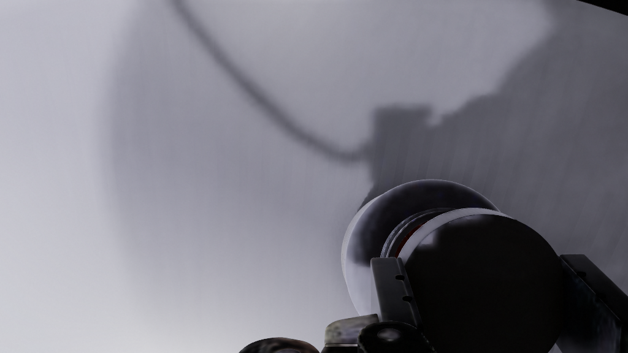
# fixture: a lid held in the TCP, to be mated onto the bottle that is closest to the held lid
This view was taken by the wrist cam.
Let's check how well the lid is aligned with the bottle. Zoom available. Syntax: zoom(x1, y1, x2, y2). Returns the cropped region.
zoom(250, 43, 560, 353)
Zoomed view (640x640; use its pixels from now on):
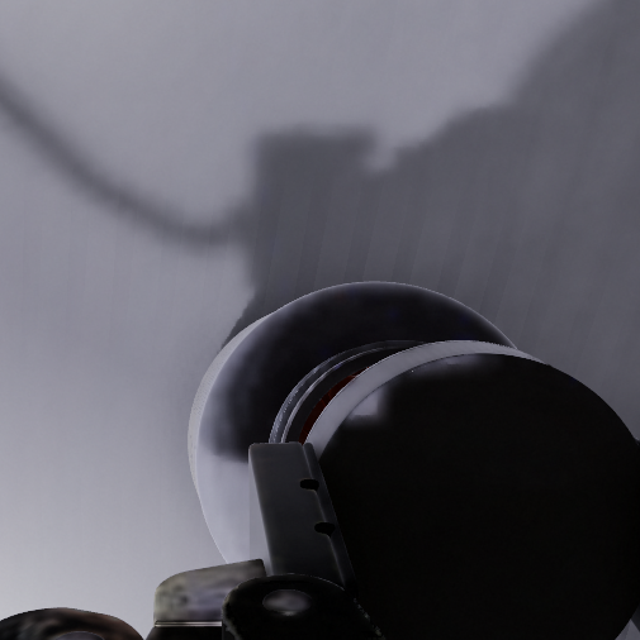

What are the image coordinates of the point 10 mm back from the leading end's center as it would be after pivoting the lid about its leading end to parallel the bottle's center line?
(477,515)

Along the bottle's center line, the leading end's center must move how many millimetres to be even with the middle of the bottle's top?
Hard to tell from nearly end-on: about 9 to 30 mm. A look from the side would settle it.

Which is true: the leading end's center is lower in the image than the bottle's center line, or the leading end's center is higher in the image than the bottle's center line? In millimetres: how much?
2.1 mm lower

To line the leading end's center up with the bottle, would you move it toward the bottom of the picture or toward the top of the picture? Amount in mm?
2.1 mm up

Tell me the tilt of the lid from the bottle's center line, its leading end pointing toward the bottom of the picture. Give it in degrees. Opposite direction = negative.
-7.3

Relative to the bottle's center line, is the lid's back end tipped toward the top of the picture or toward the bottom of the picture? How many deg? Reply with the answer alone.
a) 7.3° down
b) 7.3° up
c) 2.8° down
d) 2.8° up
a

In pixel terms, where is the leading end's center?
(458,507)

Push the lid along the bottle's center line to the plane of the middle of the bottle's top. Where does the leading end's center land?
(418,489)

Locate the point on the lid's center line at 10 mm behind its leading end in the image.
(479,527)

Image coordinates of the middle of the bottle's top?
(407,473)

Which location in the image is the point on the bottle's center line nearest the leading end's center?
(445,489)
